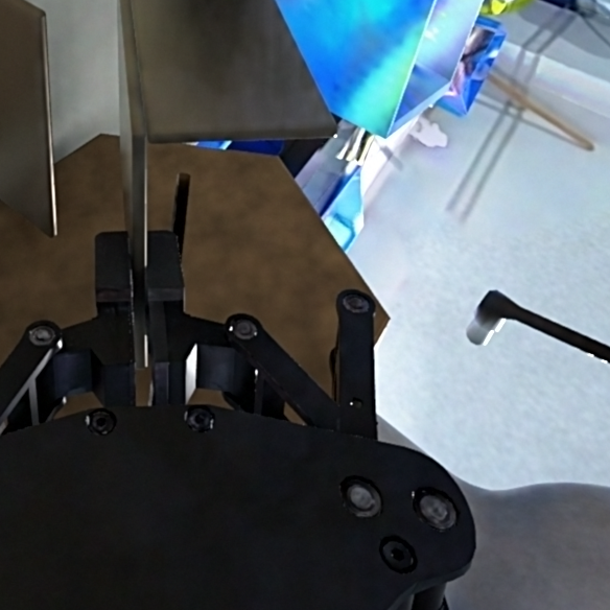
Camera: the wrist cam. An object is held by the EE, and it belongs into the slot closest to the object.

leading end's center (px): (131, 243)
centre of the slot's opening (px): (171, 282)
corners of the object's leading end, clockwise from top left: (120, 153), (129, 153), (146, 367), (134, 368)
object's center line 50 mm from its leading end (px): (129, 98)
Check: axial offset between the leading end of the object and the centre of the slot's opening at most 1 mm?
no
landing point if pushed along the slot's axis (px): (130, 275)
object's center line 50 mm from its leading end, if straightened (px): (132, 123)
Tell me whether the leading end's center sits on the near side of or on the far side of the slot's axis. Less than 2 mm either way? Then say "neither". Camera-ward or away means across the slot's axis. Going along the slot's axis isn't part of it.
neither
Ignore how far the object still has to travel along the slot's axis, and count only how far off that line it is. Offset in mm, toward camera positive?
-1.5 mm
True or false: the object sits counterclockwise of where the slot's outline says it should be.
True.
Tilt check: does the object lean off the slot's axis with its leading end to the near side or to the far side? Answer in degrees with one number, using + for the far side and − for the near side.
-10.7
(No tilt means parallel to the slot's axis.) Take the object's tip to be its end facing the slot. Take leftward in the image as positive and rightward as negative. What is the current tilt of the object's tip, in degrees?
-1.6°
